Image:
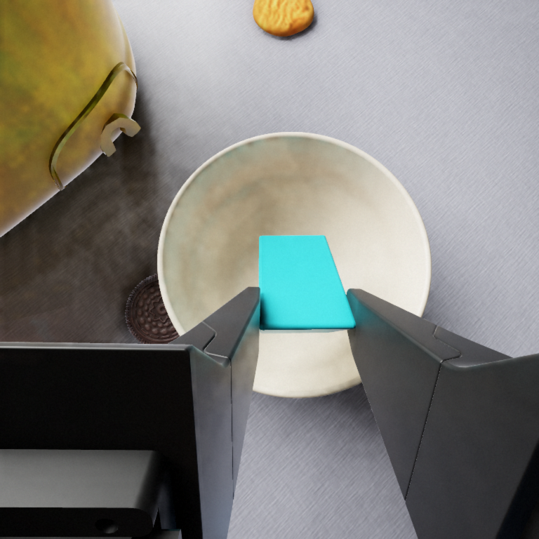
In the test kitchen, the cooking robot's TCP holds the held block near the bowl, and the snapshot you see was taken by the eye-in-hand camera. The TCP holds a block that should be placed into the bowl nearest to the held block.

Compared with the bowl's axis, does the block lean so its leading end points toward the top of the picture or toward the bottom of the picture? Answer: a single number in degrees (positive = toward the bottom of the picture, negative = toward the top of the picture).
0
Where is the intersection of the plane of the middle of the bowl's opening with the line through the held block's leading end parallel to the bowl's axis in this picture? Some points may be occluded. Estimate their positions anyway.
(293, 284)
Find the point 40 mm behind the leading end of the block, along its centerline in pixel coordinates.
(305, 258)
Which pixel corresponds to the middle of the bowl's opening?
(295, 252)
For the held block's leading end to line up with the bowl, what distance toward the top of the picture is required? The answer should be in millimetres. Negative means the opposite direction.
13.8
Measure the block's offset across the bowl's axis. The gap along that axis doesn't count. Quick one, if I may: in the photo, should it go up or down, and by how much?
Up, 13.8 mm
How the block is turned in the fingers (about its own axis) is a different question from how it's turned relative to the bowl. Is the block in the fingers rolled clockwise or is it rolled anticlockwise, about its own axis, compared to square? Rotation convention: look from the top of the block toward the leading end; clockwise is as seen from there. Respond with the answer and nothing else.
Anticlockwise
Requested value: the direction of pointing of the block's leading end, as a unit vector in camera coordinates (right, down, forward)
[-0.02, 0.23, 0.97]
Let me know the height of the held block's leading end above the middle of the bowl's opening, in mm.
2.4 mm
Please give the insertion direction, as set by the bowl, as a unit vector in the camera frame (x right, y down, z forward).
[-0.02, 0.22, 0.97]
